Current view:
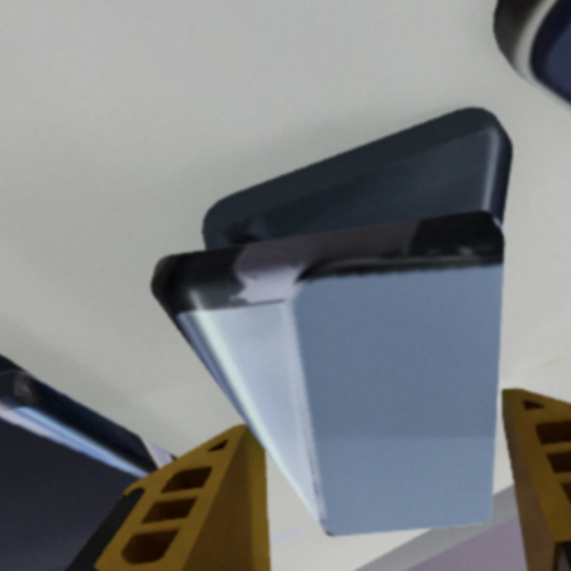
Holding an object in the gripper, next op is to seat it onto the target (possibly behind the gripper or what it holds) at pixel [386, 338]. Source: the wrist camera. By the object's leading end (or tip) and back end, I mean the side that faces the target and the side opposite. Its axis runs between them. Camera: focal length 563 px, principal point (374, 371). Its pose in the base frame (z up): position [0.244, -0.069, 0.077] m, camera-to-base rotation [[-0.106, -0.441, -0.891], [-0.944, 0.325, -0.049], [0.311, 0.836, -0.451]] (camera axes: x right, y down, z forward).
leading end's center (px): (370, 415)
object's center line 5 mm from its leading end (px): (371, 430)
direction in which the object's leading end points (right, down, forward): [-0.05, -0.78, 0.62]
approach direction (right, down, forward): [-0.31, -0.84, 0.45]
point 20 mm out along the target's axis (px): (407, 393)
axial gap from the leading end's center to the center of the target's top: 23 mm
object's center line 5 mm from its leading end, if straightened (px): (376, 431)
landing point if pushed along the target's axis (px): (347, 351)
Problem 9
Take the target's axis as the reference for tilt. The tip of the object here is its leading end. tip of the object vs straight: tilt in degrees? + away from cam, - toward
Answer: +13°
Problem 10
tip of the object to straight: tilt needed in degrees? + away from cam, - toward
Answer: -13°
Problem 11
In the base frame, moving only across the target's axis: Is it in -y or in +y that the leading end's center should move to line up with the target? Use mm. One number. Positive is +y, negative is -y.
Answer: -12
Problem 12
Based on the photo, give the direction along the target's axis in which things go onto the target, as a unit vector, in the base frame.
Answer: [0.00, 0.00, -1.00]
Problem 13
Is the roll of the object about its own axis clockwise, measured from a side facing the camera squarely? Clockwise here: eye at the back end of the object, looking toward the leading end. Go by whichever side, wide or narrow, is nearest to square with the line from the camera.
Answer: no
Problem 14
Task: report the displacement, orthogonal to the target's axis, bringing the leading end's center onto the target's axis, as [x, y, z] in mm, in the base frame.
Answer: [-0.3, -12.4, 0.0]
